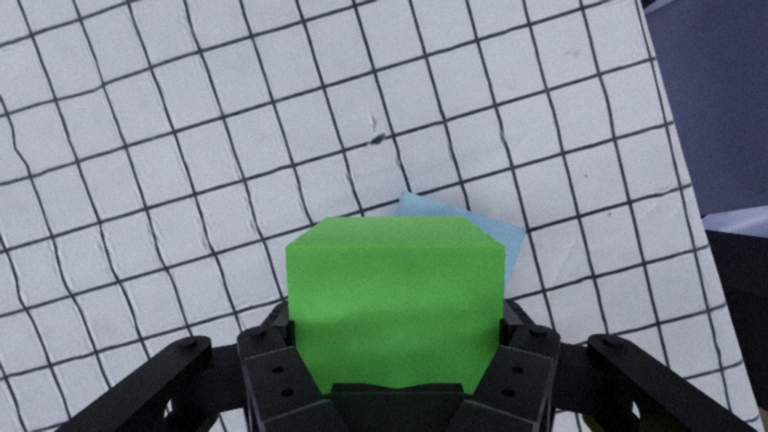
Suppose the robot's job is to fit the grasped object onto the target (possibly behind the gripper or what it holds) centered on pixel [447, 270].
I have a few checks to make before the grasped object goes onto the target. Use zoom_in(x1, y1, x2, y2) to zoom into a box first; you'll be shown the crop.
zoom_in(180, 2, 610, 432)
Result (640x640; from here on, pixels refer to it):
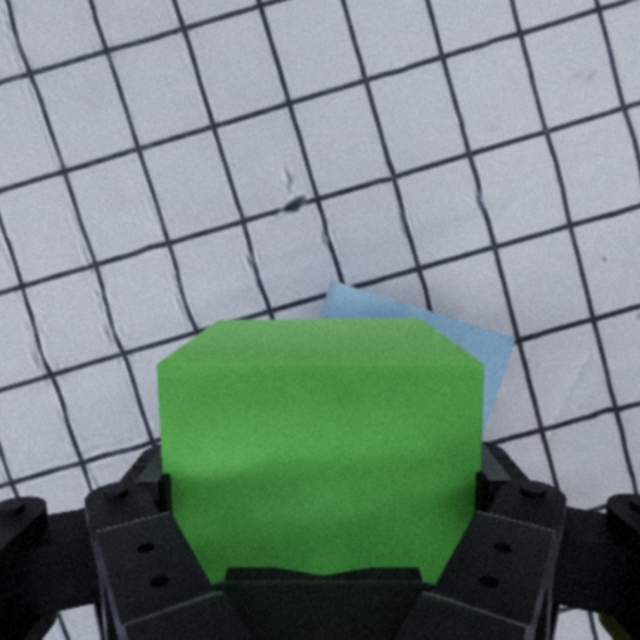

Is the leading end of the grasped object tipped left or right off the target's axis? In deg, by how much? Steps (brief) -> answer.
Leading end at [320, 415]
50 mm back along its center line: [320, 475]
If it were straight, that would be at [323, 465]
The difference has a component of 3.1 px left
At about 3.79 px/mm, that's 3.1 / 3.79 = 0.8 mm
Its tail end leans asin(0.8 / 50) = 1° that way, so its leading end points right
Final answer: Right, 1°

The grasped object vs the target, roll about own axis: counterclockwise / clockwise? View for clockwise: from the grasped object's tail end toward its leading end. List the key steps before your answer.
Across its leading end, its midline runs from [220, 415] to [420, 414]
Matched to the target, that would run from [224, 385] to [415, 444]
So it's rolled about 18° counterclockwise
Final answer: Counterclockwise

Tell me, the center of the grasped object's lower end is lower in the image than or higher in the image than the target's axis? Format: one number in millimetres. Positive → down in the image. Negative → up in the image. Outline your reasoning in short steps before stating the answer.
Leading end at [320, 415], target at [397, 399]
Gap along the axis ≈ 8.6 mm
Pushed straight on, it lands at [319, 409]
Its miss has a component of 9.8 px down in the image
Scale that way ≈ 2.63 px/mm
Offset = 9.8 / 2.63 = 3.7 mm
Final answer: 3.7

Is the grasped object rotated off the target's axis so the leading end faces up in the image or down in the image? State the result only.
Up
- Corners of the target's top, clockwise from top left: [336, 281], [518, 338], [456, 514], [280, 459]
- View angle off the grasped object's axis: 18°
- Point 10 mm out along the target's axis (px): [402, 406]
